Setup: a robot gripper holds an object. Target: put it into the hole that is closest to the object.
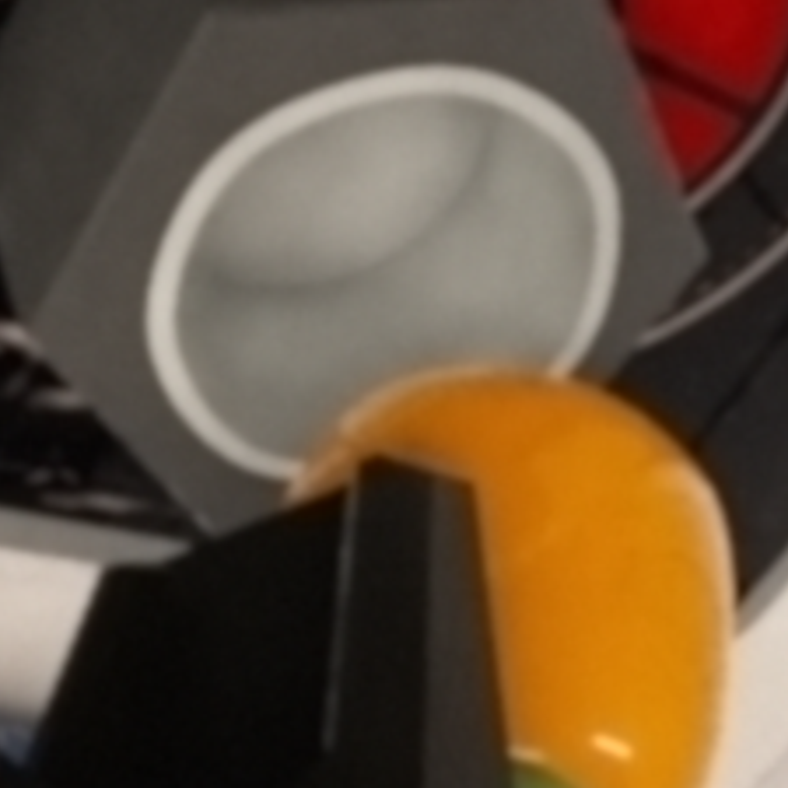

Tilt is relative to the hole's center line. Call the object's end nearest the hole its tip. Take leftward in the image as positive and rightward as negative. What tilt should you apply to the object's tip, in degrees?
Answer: 28°
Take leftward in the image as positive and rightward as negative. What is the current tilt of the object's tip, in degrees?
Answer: -28°
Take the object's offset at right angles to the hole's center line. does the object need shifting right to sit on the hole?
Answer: no
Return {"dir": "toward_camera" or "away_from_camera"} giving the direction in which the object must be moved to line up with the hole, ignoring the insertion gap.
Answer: {"dir": "toward_camera"}
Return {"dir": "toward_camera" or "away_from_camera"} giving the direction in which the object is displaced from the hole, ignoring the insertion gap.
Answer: {"dir": "away_from_camera"}
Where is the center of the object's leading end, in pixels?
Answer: [515, 481]
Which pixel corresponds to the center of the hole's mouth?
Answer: [392, 297]
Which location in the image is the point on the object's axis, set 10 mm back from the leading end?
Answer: [499, 579]
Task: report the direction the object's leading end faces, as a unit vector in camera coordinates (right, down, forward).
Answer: [0.11, -0.85, 0.52]
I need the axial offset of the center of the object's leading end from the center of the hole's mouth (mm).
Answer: 22.3
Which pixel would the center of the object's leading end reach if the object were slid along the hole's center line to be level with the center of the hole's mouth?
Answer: [429, 315]
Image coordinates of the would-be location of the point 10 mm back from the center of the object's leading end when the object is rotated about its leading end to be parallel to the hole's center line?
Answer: [559, 566]
